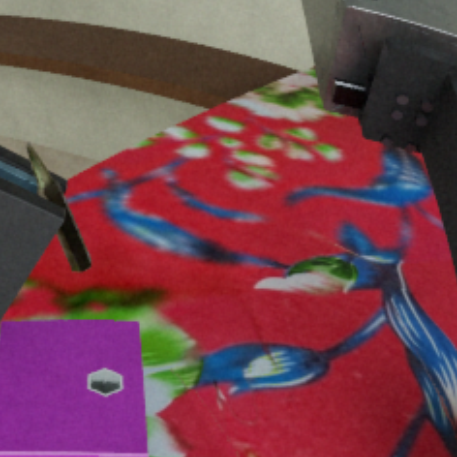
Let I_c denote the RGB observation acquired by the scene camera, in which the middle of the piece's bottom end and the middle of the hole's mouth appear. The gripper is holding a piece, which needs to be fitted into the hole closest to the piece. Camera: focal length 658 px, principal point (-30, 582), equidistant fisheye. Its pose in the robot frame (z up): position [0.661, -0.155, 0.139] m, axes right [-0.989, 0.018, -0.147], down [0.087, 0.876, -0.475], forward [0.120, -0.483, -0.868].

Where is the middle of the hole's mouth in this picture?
(105, 381)

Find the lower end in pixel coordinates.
(82, 267)

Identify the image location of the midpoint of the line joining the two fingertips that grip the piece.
(21, 261)

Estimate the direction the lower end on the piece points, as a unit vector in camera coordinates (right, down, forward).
[0.43, 0.54, 0.72]

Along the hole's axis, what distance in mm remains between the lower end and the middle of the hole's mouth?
31.5 mm

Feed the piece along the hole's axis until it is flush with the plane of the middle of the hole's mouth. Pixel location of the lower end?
(86, 389)

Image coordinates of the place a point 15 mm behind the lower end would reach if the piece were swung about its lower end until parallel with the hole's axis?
(79, 194)

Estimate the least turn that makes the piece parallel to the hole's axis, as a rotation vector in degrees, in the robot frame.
[-8, -17, 0]

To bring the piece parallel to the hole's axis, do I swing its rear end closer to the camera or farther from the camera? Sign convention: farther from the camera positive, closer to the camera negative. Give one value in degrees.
-5.7

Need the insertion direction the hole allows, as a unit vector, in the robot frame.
[0.00, 0.00, -1.00]

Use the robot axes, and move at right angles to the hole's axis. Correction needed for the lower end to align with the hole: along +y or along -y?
-y

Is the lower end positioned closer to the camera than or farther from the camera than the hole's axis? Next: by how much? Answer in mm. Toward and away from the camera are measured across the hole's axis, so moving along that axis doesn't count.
2.4 mm closer

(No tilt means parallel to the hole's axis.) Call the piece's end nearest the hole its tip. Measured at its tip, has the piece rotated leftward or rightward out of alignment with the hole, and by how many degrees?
Rightward, 17.9°
